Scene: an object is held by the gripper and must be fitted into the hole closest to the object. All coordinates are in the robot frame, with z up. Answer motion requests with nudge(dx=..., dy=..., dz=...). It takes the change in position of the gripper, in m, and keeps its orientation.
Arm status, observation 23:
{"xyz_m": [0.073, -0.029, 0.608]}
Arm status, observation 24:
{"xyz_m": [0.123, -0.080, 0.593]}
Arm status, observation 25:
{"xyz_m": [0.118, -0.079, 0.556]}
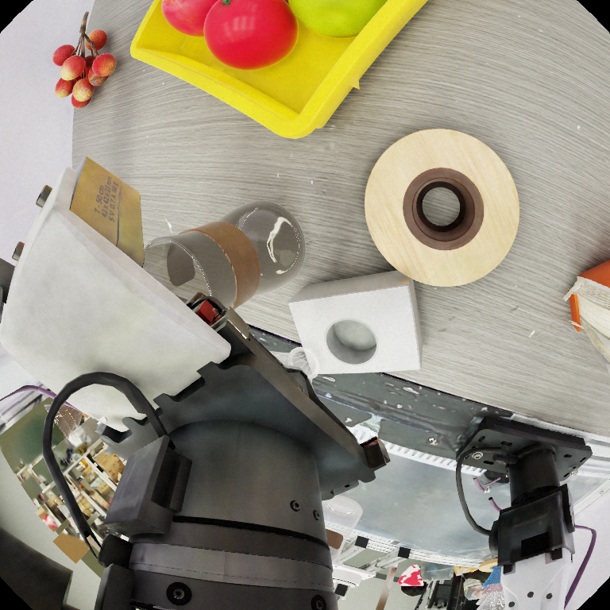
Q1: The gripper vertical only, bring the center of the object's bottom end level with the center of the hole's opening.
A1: nudge(dx=0.000, dy=0.000, dz=-0.008)
